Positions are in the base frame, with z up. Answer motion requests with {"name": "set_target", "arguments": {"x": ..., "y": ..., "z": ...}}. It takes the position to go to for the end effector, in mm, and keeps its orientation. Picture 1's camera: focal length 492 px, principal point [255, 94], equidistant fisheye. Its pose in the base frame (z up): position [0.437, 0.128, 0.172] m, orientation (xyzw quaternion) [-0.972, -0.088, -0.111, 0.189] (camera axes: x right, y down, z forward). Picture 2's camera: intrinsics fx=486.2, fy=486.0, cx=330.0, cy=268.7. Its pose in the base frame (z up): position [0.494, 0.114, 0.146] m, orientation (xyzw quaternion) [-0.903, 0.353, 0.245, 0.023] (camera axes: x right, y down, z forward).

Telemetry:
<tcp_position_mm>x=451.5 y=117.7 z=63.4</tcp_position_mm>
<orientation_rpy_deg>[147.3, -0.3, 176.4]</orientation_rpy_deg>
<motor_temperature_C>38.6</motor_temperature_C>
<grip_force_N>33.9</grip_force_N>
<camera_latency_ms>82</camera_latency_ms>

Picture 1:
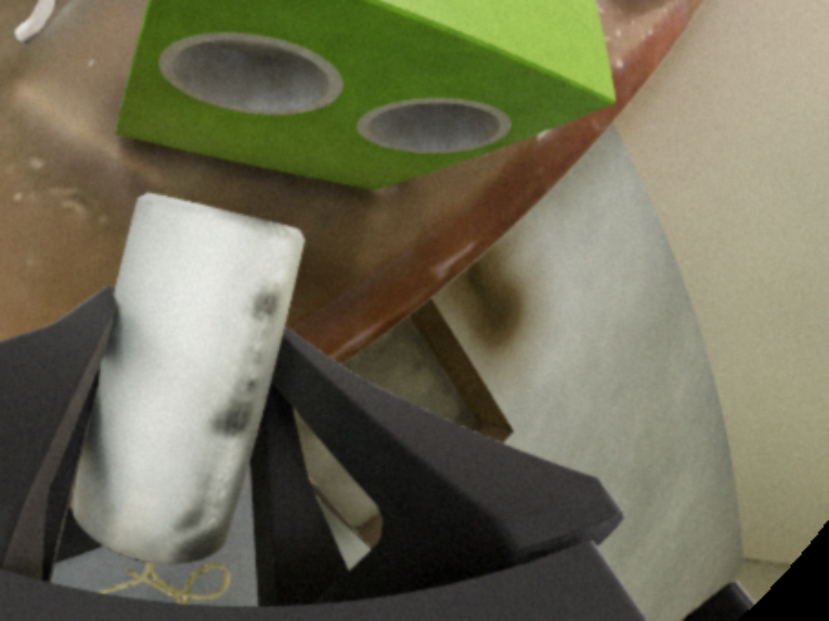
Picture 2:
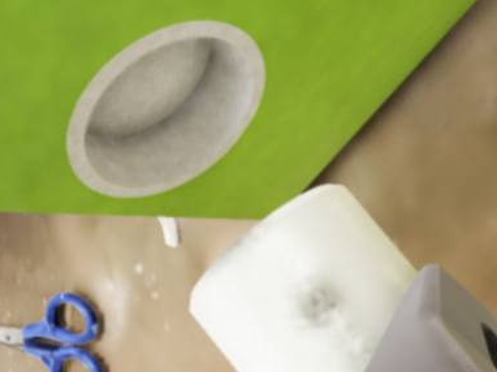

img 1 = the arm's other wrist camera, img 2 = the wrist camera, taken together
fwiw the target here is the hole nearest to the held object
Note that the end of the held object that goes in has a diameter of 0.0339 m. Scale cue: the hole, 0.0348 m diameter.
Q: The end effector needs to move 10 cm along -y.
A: {"name": "set_target", "arguments": {"x": 451.5, "y": 17.7, "z": 63.4}}
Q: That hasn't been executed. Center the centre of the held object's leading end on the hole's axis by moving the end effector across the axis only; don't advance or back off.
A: {"name": "set_target", "arguments": {"x": 453.2, "y": 117.7, "z": 62.9}}
